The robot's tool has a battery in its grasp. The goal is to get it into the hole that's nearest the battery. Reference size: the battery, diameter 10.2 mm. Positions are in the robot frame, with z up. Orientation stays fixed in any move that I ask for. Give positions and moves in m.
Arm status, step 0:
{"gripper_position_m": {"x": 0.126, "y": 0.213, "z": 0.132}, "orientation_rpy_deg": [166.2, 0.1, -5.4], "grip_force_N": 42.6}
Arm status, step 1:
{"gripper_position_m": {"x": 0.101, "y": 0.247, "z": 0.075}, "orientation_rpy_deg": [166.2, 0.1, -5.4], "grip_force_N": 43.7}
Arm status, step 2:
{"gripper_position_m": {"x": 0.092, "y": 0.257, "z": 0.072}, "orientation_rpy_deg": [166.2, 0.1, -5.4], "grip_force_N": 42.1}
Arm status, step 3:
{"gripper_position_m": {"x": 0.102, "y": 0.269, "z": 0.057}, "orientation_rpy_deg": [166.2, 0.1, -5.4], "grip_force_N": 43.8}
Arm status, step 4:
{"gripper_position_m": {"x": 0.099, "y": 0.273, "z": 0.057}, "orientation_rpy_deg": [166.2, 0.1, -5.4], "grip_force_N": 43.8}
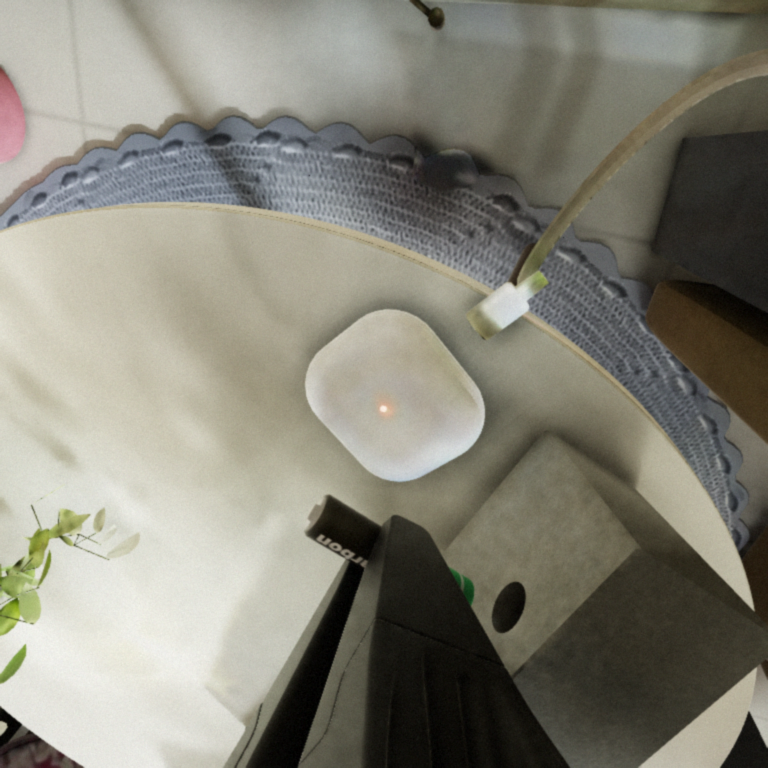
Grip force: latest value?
43.8 N
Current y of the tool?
0.273
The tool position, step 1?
{"x": 0.101, "y": 0.247, "z": 0.075}
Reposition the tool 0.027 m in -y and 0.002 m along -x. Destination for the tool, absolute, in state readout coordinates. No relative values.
{"x": 0.097, "y": 0.246, "z": 0.057}
